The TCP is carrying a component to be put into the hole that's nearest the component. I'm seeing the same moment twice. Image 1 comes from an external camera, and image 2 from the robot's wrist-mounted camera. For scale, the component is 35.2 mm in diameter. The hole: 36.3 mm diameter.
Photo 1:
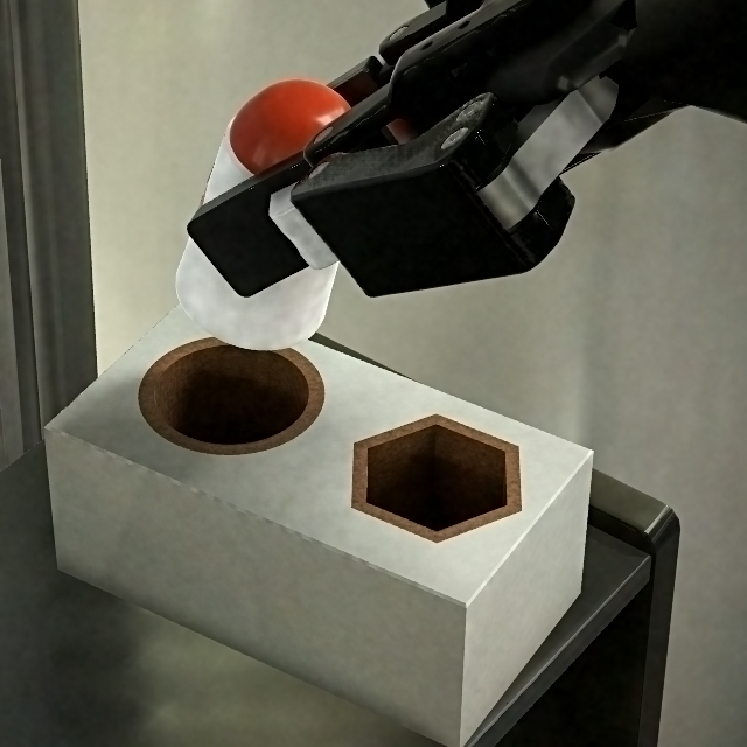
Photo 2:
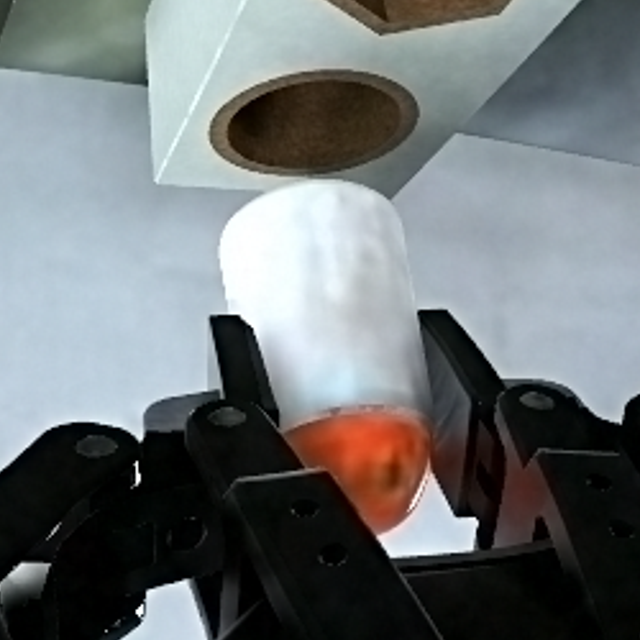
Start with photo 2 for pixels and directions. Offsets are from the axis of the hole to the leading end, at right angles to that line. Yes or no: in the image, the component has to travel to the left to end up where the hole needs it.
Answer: No

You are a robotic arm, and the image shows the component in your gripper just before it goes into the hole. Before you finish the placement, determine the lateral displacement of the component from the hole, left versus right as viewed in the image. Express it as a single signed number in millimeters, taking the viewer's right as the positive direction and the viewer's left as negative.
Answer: -3.6 mm

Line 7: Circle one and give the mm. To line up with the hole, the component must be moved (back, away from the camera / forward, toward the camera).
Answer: Back, away from the camera, 4.0 mm

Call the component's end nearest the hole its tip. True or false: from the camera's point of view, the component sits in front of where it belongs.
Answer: True

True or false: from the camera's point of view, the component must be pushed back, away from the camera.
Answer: True

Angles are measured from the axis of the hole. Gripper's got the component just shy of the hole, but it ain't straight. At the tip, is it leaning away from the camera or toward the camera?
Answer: Away

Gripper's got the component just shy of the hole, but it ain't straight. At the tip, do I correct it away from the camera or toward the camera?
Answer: Toward

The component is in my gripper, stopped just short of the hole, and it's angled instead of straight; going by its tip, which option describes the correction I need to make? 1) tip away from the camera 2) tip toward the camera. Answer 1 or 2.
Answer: 2

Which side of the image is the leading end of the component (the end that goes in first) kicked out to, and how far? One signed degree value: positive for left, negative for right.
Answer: 3°
